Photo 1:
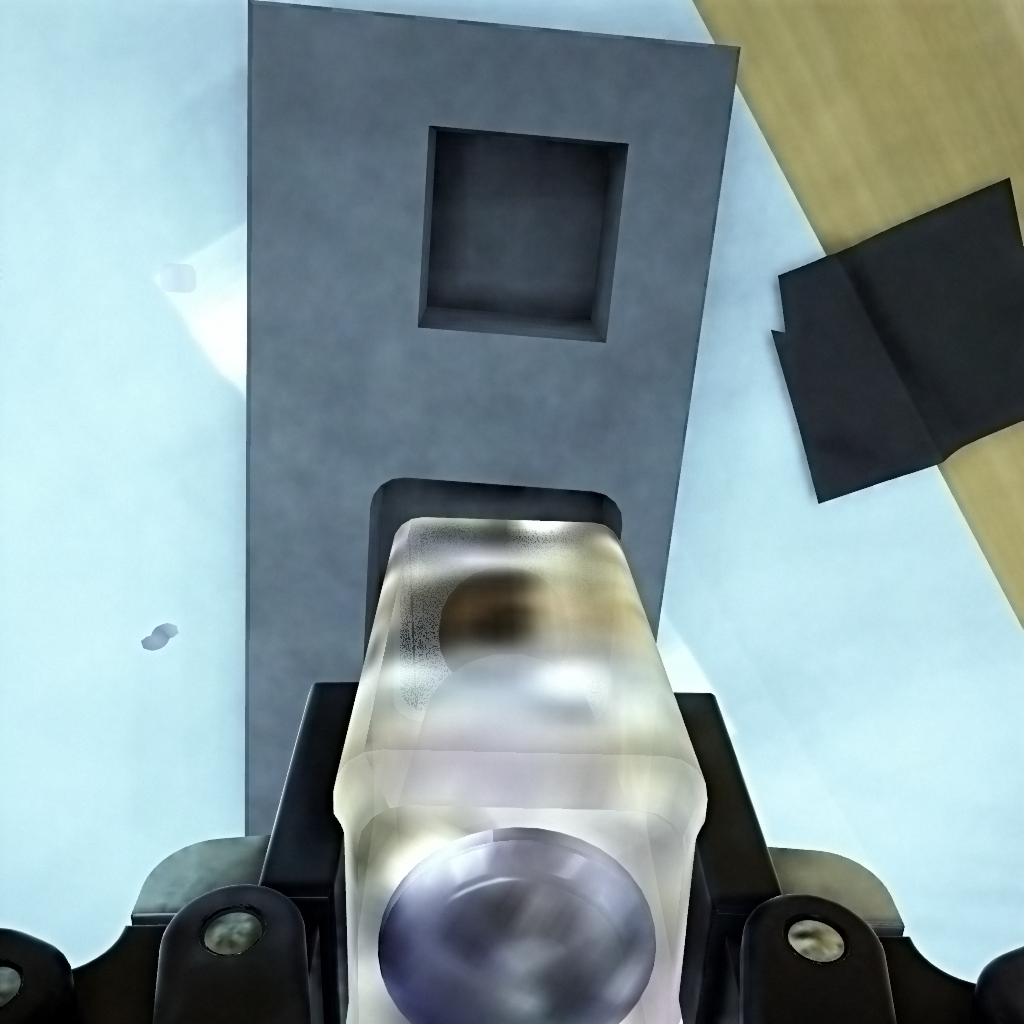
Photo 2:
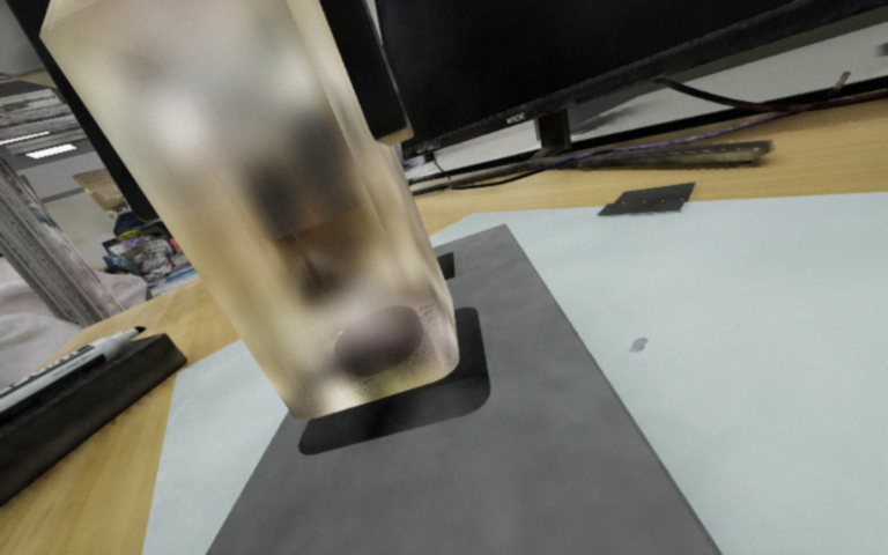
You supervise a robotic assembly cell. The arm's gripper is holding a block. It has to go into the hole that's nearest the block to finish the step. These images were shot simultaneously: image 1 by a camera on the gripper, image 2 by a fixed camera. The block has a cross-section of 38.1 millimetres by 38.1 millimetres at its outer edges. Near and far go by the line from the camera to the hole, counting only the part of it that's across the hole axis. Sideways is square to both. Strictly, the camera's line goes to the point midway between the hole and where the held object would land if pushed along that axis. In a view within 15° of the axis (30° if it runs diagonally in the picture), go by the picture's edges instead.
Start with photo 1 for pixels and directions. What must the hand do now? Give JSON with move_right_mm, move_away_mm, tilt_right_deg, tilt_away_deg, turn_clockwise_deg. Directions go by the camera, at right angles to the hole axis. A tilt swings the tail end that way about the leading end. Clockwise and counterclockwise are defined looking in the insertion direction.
{"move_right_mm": -2.4, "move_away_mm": -1.8, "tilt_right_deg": 0, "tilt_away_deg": 0, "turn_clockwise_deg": 2}

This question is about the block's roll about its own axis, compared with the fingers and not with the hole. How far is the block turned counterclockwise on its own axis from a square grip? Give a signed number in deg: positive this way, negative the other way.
-1

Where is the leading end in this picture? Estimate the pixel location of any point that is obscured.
(503, 622)

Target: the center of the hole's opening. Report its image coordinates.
(489, 601)

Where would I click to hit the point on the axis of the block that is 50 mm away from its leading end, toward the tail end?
(510, 788)

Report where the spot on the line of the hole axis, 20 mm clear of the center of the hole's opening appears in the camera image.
(490, 652)

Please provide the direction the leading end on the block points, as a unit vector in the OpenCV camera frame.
[-0.02, -0.32, 0.95]

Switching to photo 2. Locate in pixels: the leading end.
(385, 350)

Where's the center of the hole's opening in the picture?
(401, 366)

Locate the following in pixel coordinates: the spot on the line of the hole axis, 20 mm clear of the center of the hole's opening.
(368, 299)

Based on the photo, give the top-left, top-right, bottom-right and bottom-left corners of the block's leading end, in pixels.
(336, 334), (452, 295), (462, 376), (288, 429)

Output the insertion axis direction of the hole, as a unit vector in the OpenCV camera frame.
[0.33, 0.87, 0.36]

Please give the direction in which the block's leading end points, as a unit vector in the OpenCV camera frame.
[0.33, 0.87, 0.36]

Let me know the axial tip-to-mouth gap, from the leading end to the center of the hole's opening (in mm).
5 mm

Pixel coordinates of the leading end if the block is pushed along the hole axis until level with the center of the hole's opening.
(392, 365)

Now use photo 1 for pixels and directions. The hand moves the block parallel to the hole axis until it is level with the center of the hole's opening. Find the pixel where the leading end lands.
(503, 611)
